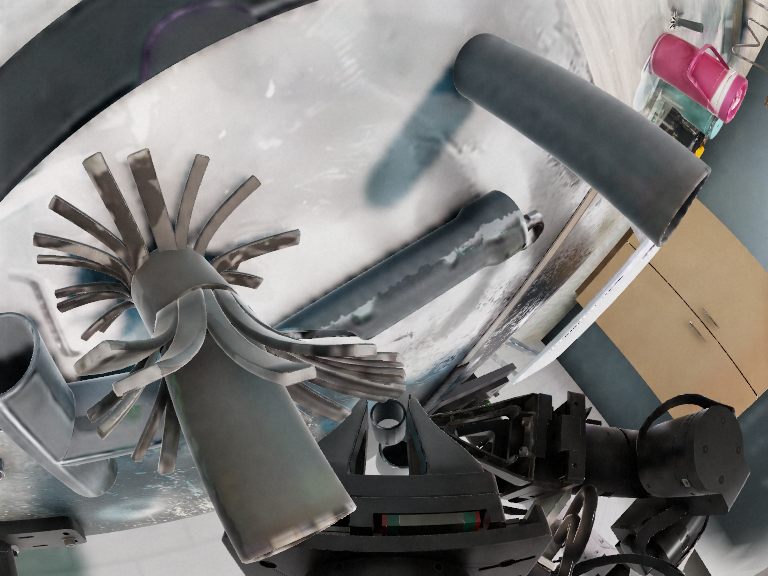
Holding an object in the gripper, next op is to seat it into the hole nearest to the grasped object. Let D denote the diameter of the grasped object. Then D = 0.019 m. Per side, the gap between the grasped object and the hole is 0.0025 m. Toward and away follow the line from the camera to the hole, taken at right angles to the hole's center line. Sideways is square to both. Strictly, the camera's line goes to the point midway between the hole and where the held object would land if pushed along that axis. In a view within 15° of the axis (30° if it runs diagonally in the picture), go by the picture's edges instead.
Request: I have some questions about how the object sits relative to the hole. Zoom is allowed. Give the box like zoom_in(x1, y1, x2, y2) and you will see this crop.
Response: zoom_in(330, 380, 460, 510)
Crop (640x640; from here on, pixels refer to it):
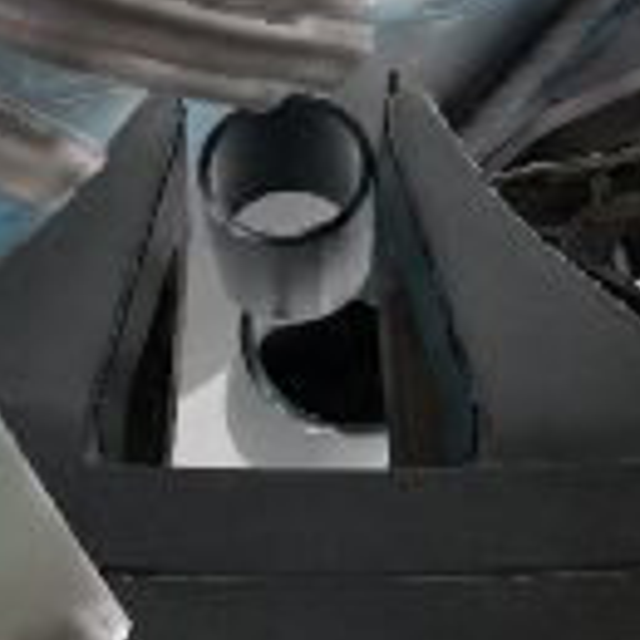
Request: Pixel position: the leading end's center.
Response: [290, 253]
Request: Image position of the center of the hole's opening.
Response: [356, 327]
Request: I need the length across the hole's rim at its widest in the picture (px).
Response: 204 px
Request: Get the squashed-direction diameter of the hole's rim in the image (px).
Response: 191 px
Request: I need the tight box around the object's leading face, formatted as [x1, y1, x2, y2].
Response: [211, 183, 370, 325]
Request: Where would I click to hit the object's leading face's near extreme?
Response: [262, 322]
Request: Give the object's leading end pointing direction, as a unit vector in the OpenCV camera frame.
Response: [0.04, 0.72, 0.69]
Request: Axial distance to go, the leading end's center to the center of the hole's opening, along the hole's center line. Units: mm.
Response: Hard to tell when looking along the axis: probably 0 to 21 mm. A look from the side would settle it.
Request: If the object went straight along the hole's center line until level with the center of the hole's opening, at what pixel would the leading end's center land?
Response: [289, 257]
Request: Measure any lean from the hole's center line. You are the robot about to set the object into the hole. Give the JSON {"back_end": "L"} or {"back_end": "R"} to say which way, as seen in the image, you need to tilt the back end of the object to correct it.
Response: {"back_end": "R"}
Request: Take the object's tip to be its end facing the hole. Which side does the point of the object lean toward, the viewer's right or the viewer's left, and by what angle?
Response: The viewer's right, 8°
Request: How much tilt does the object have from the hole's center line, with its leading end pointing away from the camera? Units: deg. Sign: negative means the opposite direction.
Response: -6
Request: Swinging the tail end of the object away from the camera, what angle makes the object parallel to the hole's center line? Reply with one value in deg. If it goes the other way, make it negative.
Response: -6
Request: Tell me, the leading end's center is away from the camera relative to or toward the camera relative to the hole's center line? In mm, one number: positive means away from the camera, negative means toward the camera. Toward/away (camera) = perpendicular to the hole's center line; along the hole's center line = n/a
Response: 6
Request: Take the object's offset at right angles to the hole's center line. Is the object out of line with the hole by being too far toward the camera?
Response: No
